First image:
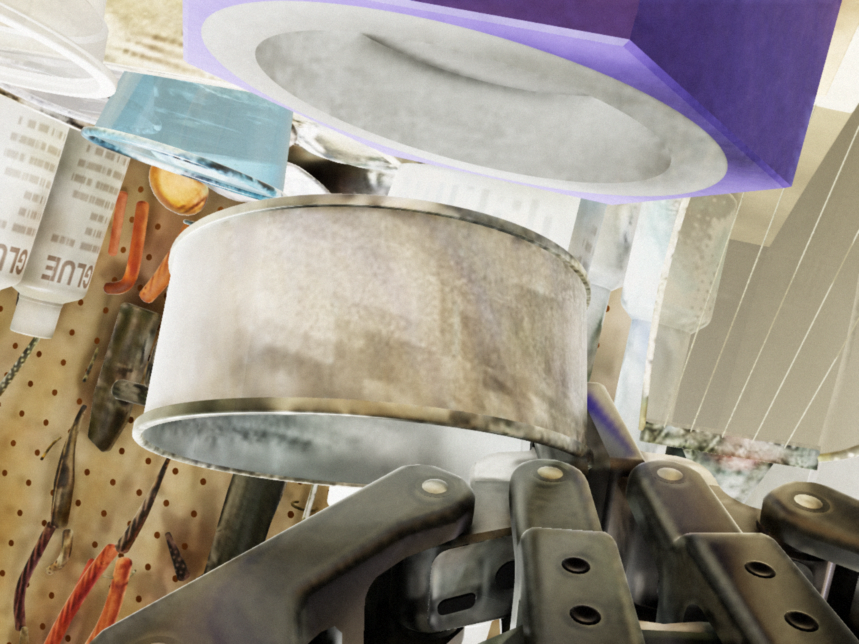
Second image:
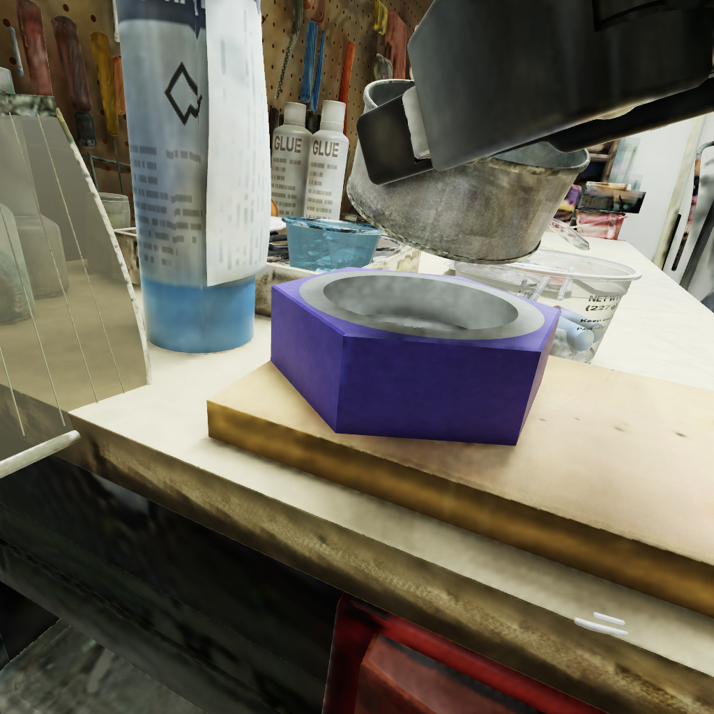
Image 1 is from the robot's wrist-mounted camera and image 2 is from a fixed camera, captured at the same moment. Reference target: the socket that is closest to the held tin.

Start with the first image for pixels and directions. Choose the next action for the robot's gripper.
Tilt the held tin's rear end 10 degrees to the left and 20 degrees further from the camera, pivoting on its leading end. Shift the held tin 6.8 mm to the right and 1.1 mm further from the camera. Then guide it straight in.

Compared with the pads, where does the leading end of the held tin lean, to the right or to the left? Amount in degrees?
1 degree right
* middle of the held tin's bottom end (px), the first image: (382, 288)
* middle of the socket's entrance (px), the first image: (461, 120)
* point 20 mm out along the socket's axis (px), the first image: (436, 213)
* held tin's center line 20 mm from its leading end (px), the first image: (374, 382)
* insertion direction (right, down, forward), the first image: [0.26, -0.97, -0.01]
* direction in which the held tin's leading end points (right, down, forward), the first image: [0.06, -0.94, 0.32]
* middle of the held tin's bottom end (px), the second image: (443, 208)
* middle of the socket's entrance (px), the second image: (418, 297)
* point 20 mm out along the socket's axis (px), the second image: (425, 252)
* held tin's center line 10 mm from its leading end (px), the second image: (451, 186)
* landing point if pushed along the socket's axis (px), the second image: (429, 295)
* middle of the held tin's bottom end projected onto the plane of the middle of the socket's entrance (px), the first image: (429, 110)
